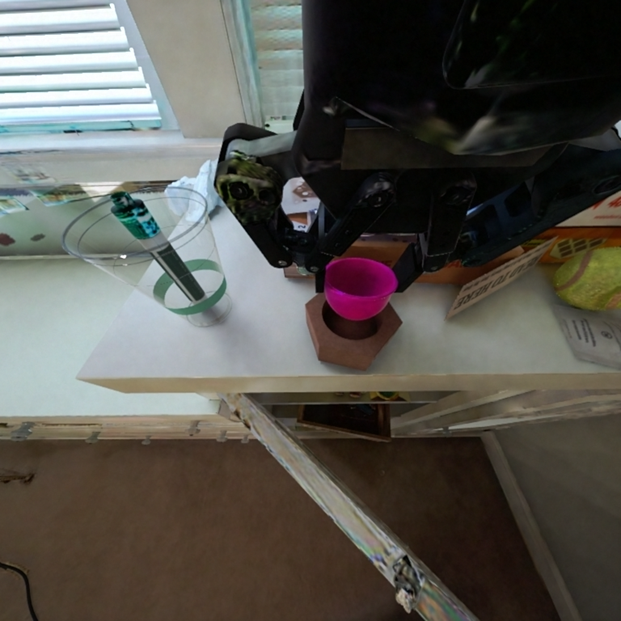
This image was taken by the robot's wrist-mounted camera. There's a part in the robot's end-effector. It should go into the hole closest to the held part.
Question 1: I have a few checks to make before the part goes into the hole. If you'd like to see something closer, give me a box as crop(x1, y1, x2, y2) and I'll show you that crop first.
crop(310, 260, 410, 360)
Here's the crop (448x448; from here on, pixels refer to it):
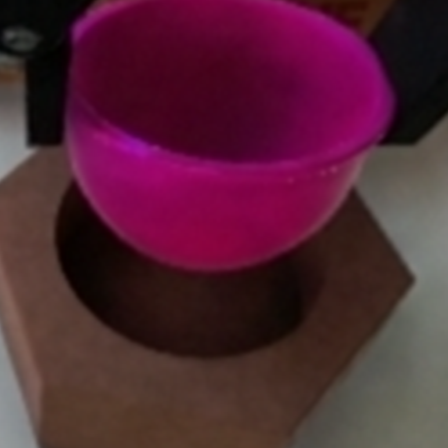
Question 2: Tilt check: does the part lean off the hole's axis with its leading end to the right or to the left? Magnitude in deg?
3° right
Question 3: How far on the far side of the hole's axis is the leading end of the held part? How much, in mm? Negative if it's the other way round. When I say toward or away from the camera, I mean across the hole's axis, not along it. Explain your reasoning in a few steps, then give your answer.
Leading end at [195, 213], hole at [189, 236]
Gap along the axis ≈ 3.5 mm
Pushed straight in, it lands at [192, 223]
Its miss has a component of 13.2 px further from the camera
Scale that way ≈ 3.91 px/mm
Offset = 13.2 / 3.91 = 3.4 mm
Answer: 3.4
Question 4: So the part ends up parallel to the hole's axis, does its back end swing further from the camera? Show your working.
Leading end at [195, 213]
30 mm back along its center line: [217, 89]
If it were straight, that would be at [221, 113]
The difference has a component of 25.5 px further from the camera
At about 4.07 px/mm, that's 25.5 / 4.07 = 6.3 mm
Its back end leans asin(6.3 / 30) = 12° that way, so its leading end points nearer to the camera
Answer: no
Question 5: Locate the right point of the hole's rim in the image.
[327, 271]
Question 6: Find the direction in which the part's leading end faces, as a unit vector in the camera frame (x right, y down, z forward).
[0.01, 0.74, 0.67]
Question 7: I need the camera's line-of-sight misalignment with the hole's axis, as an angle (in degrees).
36
